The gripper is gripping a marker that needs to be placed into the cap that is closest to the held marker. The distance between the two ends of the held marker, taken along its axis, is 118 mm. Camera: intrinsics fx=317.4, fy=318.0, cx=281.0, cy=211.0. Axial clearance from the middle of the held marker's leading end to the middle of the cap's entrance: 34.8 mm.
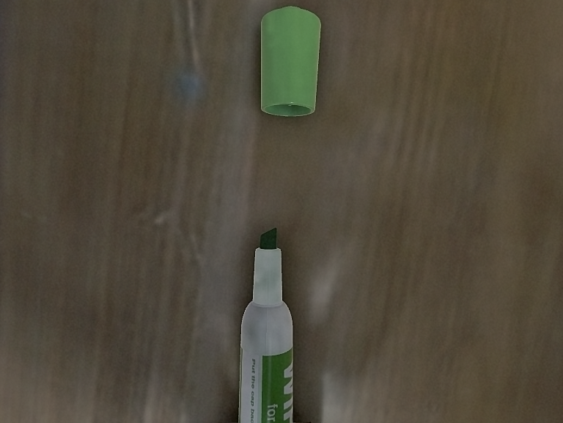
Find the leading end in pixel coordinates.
[271, 227]

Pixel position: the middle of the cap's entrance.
[287, 110]

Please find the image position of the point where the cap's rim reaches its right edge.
[311, 111]

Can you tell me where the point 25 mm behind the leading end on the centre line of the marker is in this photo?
[270, 307]

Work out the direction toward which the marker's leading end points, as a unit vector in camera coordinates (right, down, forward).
[0.02, -1.00, -0.01]

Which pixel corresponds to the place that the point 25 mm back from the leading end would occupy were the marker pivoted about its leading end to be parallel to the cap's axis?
[269, 305]

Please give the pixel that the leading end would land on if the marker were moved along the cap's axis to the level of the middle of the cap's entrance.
[274, 113]

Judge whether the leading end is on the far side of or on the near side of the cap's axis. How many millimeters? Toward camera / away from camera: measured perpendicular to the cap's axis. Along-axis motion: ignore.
Far side, 4 mm

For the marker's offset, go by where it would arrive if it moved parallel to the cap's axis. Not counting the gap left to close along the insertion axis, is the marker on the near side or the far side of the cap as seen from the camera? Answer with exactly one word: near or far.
far

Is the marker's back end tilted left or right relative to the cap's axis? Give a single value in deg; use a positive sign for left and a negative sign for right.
-1

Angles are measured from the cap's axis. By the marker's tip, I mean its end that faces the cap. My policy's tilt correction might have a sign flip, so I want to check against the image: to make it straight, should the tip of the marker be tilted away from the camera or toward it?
The tip should be tilted toward the camera.

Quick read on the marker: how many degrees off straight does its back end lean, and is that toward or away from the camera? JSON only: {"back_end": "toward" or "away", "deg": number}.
{"back_end": "toward", "deg": 4}
